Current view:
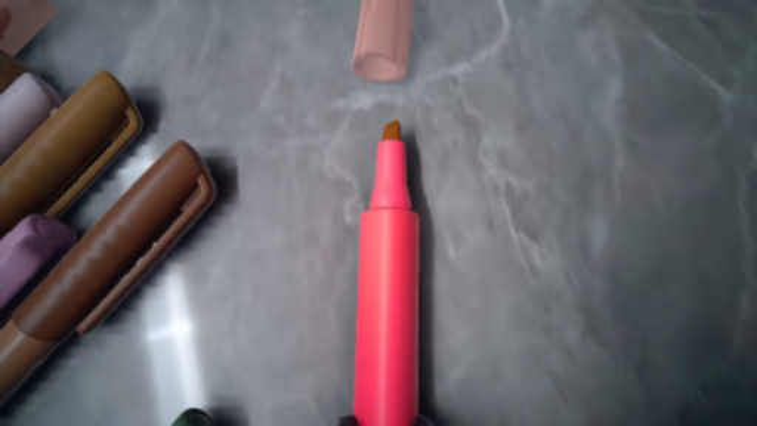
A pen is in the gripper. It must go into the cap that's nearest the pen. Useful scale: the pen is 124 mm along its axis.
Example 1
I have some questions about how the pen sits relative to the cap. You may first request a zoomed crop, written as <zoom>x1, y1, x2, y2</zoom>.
<zoom>280, 20, 500, 240</zoom>
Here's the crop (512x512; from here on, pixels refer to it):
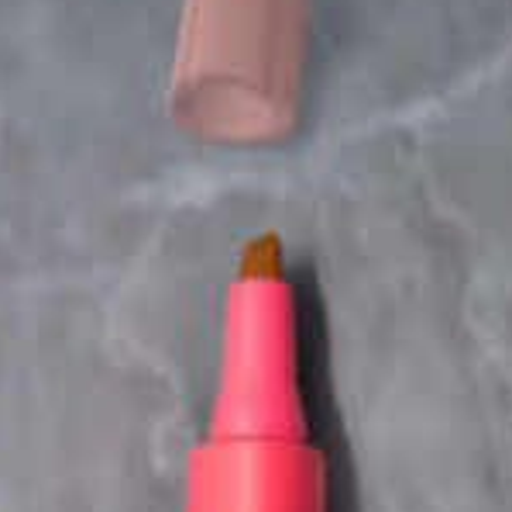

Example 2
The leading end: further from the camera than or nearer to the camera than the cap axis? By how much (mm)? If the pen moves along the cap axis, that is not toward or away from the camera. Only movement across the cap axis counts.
0.4 mm nearer

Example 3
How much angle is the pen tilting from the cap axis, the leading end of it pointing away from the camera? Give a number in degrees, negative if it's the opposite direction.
-0.1

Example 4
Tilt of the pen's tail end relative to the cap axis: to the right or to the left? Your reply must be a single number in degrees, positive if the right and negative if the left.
5.5

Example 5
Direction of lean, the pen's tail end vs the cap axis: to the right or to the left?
Right

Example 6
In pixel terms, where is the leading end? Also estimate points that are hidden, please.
(265, 231)

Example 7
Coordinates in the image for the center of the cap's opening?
(227, 111)

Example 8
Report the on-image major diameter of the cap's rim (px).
87

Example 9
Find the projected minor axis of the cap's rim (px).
49

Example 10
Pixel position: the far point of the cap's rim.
(225, 135)

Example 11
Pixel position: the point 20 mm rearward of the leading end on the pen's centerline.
(262, 396)

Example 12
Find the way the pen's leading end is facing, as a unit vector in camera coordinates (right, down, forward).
[0.03, -0.98, 0.19]

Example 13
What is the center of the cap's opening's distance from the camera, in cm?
11.7 cm

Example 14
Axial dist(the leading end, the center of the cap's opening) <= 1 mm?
No

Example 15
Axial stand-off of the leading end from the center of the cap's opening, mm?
14.9 mm

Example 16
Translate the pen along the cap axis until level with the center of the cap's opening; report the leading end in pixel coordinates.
(279, 117)

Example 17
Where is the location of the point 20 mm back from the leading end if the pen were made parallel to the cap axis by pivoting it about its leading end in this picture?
(245, 395)

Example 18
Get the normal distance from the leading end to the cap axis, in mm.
6.4
